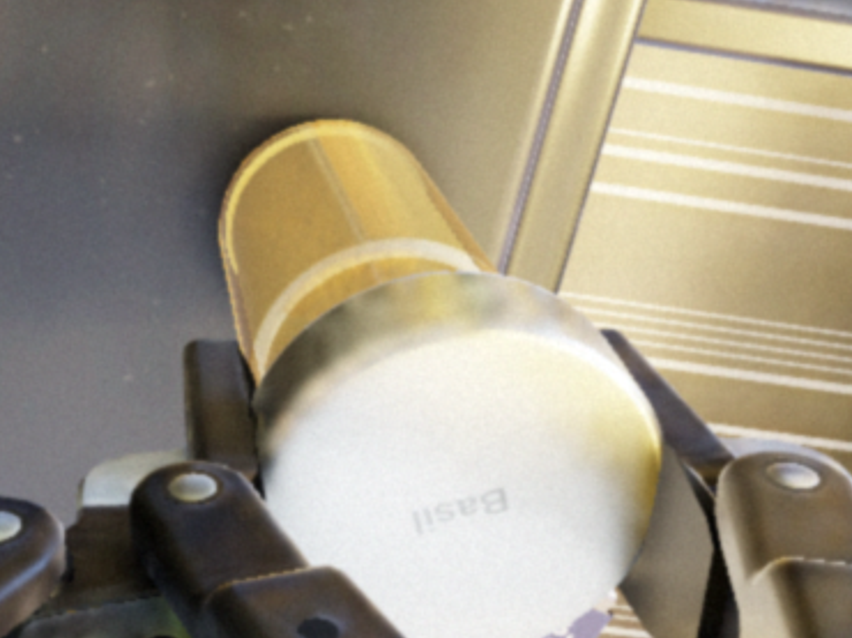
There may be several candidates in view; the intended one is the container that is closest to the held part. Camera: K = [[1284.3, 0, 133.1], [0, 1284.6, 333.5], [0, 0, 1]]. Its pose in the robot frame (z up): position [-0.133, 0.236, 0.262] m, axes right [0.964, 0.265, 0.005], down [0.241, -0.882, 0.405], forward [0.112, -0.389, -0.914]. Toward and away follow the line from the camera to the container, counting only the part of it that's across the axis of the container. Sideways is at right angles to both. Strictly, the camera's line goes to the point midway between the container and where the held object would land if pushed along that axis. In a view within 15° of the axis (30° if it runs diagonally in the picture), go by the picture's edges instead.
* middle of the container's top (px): x=392, y=378
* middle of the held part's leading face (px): x=433, y=442
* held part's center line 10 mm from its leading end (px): x=452, y=492
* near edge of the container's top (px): x=340, y=261
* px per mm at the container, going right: 6.7
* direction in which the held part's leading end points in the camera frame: [-0.01, -0.48, 0.88]
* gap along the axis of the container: 44.9 mm
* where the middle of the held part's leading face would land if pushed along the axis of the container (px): x=366, y=295
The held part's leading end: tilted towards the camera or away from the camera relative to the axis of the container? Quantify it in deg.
towards, 4 degrees
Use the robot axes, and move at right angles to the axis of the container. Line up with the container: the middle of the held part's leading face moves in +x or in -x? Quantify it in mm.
+x, 8.4 mm
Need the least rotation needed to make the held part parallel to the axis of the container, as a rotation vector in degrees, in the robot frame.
[-4, -2, 0]
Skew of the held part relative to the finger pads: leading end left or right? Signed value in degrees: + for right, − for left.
-1
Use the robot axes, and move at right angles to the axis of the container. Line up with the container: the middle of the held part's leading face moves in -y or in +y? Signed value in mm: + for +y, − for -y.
-11.8
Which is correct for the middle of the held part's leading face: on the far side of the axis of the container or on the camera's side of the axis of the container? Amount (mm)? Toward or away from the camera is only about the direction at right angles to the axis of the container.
camera's side, 14.4 mm
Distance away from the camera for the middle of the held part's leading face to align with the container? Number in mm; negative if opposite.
14.4
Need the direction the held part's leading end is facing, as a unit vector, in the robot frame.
[-0.03, 0.07, -1.00]
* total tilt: 5 degrees
